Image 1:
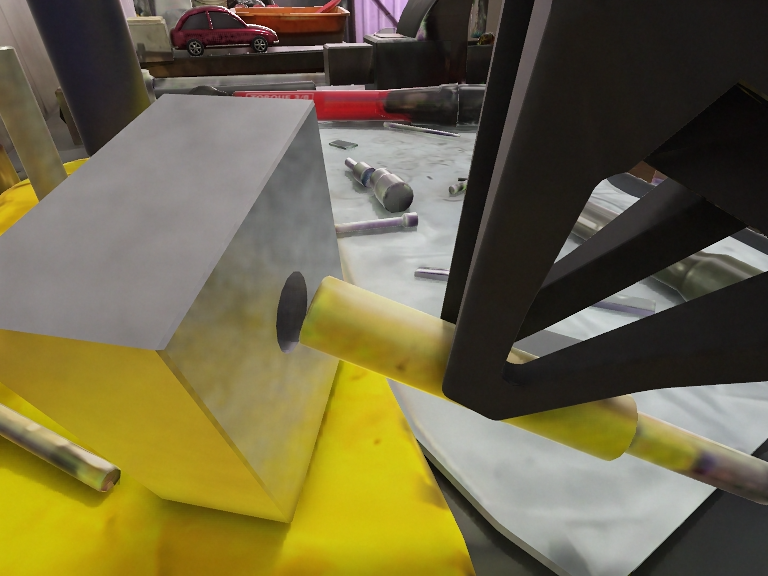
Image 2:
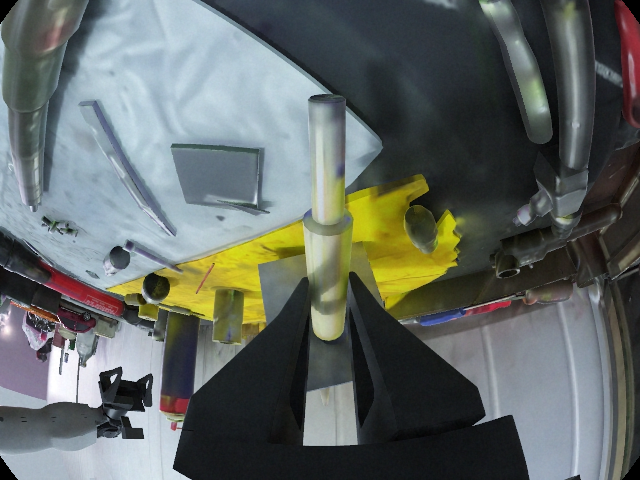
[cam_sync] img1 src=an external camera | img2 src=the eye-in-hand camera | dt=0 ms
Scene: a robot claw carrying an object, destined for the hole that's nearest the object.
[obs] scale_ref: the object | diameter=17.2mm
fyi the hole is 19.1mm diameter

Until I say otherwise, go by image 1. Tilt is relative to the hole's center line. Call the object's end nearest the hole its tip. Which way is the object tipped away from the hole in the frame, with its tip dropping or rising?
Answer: rising
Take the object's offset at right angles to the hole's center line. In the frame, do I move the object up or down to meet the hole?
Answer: down
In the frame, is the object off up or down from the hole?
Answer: up
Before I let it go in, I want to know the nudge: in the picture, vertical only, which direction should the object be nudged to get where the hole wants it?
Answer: Down
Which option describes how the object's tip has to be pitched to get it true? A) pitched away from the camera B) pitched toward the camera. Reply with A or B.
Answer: A
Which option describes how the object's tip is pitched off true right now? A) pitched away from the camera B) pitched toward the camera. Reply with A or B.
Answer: B
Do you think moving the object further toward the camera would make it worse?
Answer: No
